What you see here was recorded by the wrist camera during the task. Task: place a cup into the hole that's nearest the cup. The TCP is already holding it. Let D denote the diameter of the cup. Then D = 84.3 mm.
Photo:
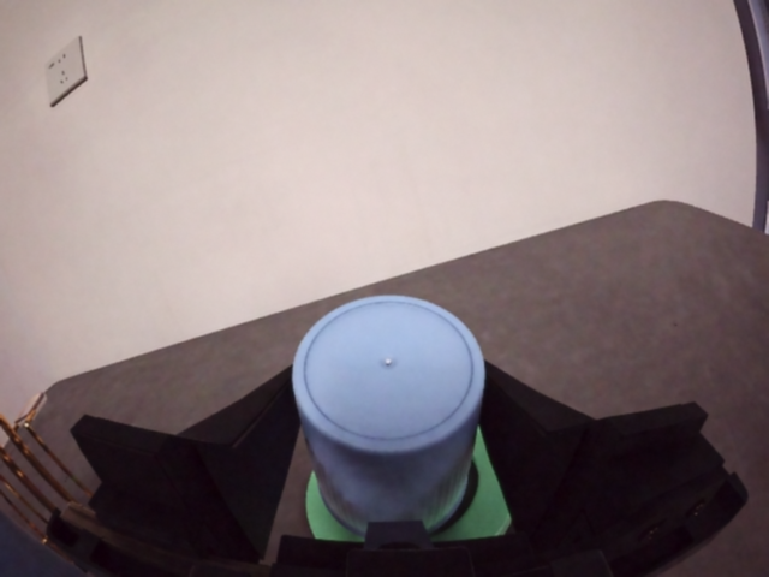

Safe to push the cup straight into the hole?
No. Tilt the cup's back end 6.9° to the left and 19.1° further from the camera, pivoting on its bottom. Move the cup 6 mm to the right and 5 mm further from the camera. Then guide it straight in.
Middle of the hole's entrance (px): [407, 479]
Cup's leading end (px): [392, 470]
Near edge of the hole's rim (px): [434, 535]
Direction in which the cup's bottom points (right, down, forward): [0.03, 0.75, 0.66]
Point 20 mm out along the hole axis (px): [399, 462]
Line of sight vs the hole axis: 33.1°
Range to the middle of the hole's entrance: 21.6 cm
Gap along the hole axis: 21 mm
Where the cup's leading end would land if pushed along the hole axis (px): [400, 488]
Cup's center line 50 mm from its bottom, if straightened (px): [366, 413]
